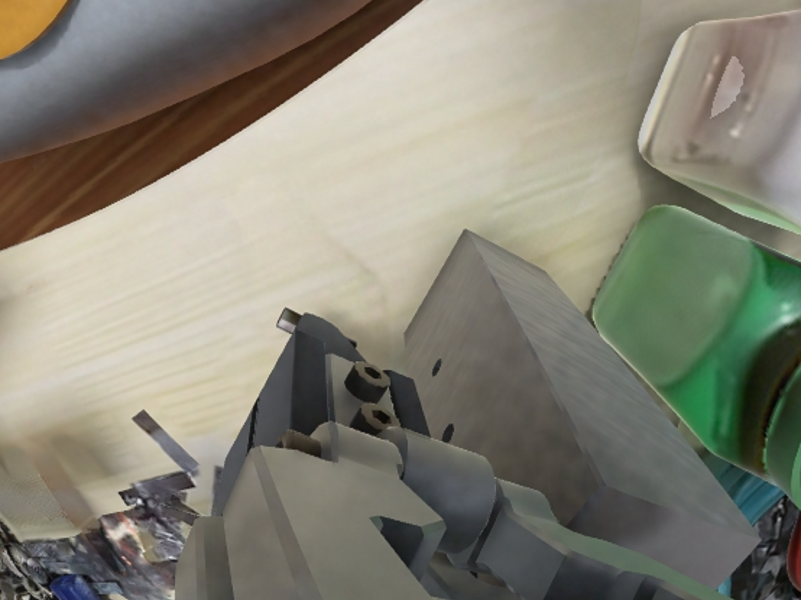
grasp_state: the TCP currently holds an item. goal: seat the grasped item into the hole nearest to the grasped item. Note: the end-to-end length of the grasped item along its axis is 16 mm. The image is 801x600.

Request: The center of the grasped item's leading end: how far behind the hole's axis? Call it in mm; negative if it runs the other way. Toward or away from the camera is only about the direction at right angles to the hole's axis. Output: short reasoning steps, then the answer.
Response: Leading end at (352, 351), hole at (447, 435)
Gap along the axis ≈ 25.3 mm
Pushed straight in, it lands at (457, 400)
Its miss has a component of 5.6 px away from the viewer
Scale that way ≈ 1.58 px/mm
Offset = 5.6 / 1.58 = 3.5 mm
Answer: 3.5
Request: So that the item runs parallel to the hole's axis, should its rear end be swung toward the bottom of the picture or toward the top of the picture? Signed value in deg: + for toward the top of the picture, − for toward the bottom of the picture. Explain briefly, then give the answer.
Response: Leading end at (352, 351)
10 mm back along its center line: (308, 330)
If it were straight, that would be at (308, 330)
The difference has a component of 0.4 px toward the bottom of the picture
At about 4.85 px/mm, that's 0.4 / 4.85 = 0.1 mm
Its rear end leans asin(0.1 / 10) = 1° that way, so its leading end points toward the top of the picture
Answer: 1
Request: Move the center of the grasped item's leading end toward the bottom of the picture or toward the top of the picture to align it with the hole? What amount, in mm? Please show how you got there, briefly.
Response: Leading end at (352, 351), hole at (447, 435)
Gap along the axis ≈ 25.3 mm
Pushed straight in, it lands at (457, 400)
Its miss has a component of 35.3 px toward the top of the picture
Scale that way ≈ 4.69 px/mm
Offset = 35.3 / 4.69 = 7.5 mm
Answer: down, 7.5 mm
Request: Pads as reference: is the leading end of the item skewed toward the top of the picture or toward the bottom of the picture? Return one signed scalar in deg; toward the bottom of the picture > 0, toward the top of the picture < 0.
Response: 0
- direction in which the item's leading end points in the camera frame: [0.88, 0.46, 0.14]
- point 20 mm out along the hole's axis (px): (361, 396)
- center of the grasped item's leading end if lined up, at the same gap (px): (338, 385)
